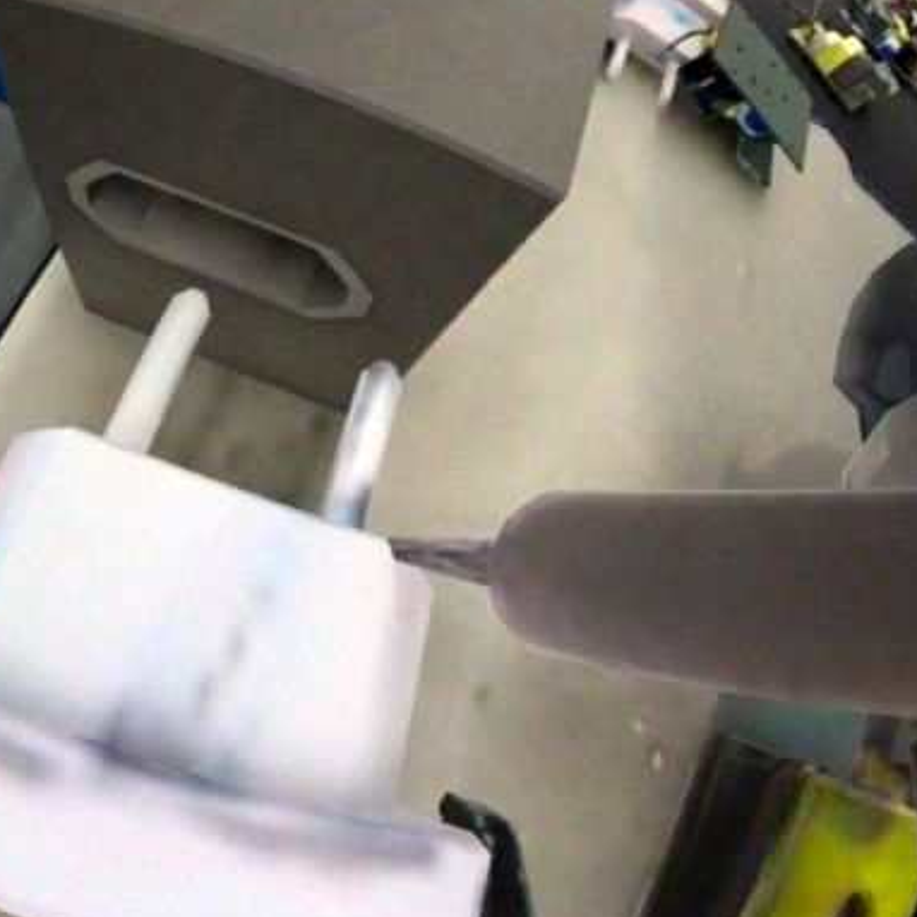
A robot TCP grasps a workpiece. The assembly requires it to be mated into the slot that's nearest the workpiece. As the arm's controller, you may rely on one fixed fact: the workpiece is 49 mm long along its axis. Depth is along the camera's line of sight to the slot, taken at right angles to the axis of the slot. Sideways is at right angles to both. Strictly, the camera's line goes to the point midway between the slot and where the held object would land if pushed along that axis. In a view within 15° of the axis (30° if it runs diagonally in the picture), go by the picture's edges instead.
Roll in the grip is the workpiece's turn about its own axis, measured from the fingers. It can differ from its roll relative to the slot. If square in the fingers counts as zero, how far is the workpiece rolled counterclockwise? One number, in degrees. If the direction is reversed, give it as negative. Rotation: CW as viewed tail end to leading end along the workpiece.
2
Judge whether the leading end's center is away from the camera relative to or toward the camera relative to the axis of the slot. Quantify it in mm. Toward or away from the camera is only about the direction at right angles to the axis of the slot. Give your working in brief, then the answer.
Leading end at (290, 330), slot at (211, 243)
Gap along the axis ≈ 13.6 mm
Pushed straight in, it lands at (341, 218)
Its miss has a component of 80.7 px toward the camera
Scale that way ≈ 4.48 px/mm
Offset = 80.7 / 4.48 = 18.0 mm
Answer: toward, 18.0 mm
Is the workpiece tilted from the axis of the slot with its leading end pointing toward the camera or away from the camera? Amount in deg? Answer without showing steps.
away, 12 degrees
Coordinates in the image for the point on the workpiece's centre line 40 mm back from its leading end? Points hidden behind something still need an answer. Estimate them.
(144, 781)
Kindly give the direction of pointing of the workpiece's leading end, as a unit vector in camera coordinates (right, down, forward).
[0.16, -0.85, 0.51]
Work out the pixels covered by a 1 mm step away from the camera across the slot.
3.7
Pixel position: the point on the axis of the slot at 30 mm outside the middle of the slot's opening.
(106, 470)
